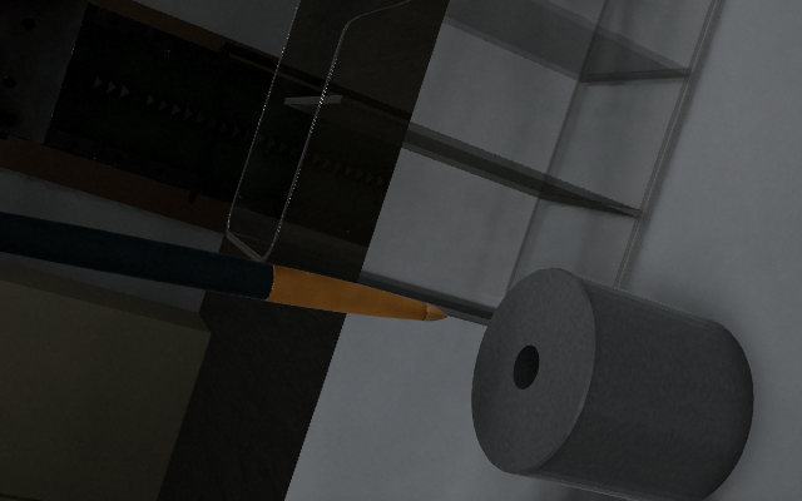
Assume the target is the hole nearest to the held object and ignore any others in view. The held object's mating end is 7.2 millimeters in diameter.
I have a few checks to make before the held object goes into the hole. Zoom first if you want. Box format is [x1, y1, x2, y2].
[310, 190, 590, 470]
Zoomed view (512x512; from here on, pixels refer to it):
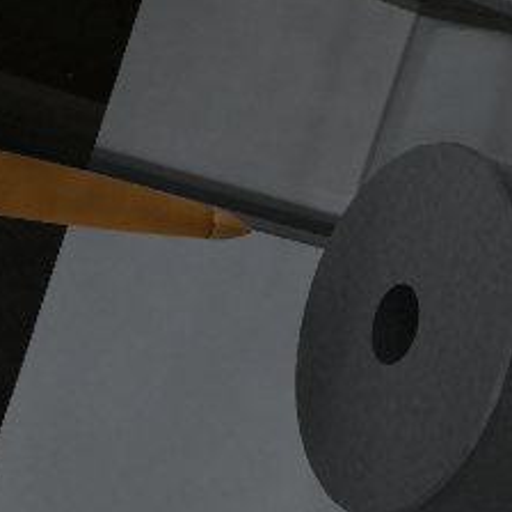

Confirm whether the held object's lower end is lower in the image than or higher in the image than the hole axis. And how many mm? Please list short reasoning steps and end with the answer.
Leading end at [253, 231], hole at [394, 324]
Gap along the axis ≈ 19.2 mm
Pushed straight in, it lands at [384, 270]
Its miss has a component of 49.1 px toward the top of the picture
Scale that way ≈ 8.11 px/mm
Offset = 49.1 / 8.11 = 6.1 mm
Final answer: Higher, 6.1 mm

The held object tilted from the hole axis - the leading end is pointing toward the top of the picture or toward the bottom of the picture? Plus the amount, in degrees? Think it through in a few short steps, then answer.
Leading end at [253, 231]
30 mm back along its center line: [25, 187]
If it were straight, that would be at [26, 164]
The difference has a component of 22.5 px toward the bottom of the picture
At about 8.86 px/mm, that's 22.5 / 8.86 = 2.5 mm
Its back end leans asin(2.5 / 30) = 5° that way, so its leading end points toward the top of the picture
Final answer: Up, 5°

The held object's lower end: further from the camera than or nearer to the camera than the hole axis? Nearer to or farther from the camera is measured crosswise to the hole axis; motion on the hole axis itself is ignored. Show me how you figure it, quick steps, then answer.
Leading end at [253, 231], hole at [394, 324]
Gap along the axis ≈ 19.2 mm
Pushed straight in, it lands at [384, 270]
Its miss has a component of 24.2 px further from the camera
Scale that way ≈ 4.31 px/mm
Offset = 24.2 / 4.31 = 5.6 mm
Final answer: Further

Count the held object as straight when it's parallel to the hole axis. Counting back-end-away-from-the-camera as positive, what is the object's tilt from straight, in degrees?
-3 degrees

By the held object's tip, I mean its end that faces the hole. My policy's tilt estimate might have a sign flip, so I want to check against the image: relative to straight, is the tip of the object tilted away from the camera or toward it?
The tip is tilted away from the camera.

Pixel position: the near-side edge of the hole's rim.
[416, 331]

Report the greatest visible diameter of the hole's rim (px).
83 px

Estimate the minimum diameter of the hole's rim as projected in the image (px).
44 px

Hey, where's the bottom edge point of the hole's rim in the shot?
[383, 364]

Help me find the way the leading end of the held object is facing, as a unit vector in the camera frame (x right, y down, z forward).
[0.88, 0.20, 0.43]

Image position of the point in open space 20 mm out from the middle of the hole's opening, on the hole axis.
[254, 284]
